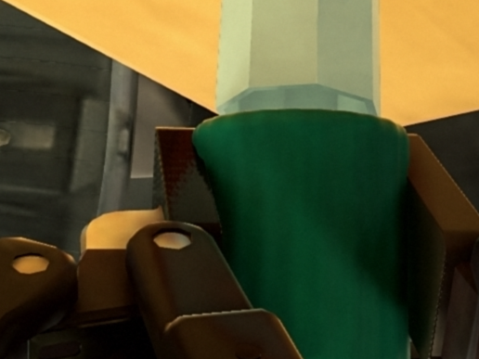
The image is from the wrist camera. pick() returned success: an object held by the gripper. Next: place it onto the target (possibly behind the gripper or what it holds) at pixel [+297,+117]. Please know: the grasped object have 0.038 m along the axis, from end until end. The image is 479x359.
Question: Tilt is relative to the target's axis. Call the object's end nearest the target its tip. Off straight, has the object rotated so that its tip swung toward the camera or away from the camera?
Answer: Toward the camera
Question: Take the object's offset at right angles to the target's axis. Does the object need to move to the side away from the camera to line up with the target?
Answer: Yes
